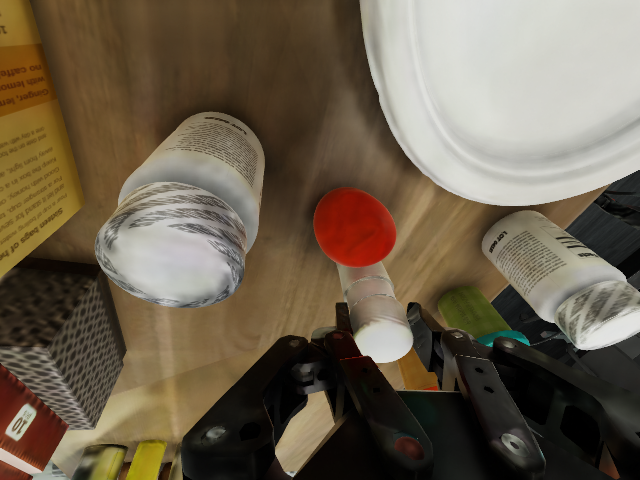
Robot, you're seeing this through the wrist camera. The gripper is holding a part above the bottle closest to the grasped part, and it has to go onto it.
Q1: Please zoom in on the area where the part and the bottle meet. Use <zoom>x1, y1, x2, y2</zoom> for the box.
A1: <zoom>330, 240, 440, 350</zoom>
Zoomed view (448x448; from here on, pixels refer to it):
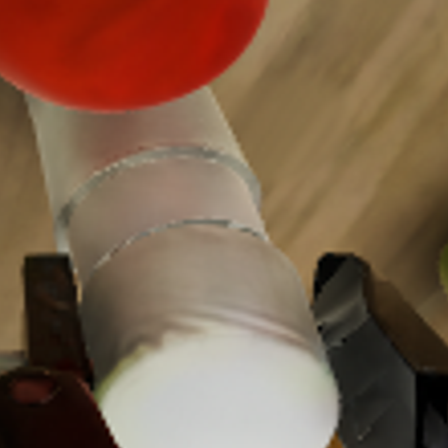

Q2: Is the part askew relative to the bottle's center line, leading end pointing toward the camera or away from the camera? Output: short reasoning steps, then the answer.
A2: Leading end at [189, 311]
20 mm back along its center line: [217, 426]
If it were straight, that would be at [231, 440]
The difference has a component of 14.7 px toward the camera
At about 3.82 px/mm, that's 14.7 / 3.82 = 3.8 mm
Its rear end leans asin(3.8 / 20) = 11° that way, so its leading end points away from the camera
Answer: Away

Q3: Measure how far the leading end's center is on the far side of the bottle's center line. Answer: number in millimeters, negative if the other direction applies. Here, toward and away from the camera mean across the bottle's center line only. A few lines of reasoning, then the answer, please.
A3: Leading end at [189, 311], bottle at [179, 284]
Gap along the axis ≈ 5.9 mm
Pushed straight on, it lands at [179, 278]
Its miss has a component of 6.4 px toward the camera
Scale that way ≈ 3.92 px/mm
Offset = 6.4 / 3.92 = 1.6 mm
Answer: -1.6

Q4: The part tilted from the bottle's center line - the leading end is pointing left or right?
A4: Right
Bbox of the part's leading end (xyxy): [77, 224, 304, 391]
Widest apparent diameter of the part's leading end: 228 px
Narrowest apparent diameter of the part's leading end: 165 px
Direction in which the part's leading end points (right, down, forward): [0.01, -0.49, 0.87]
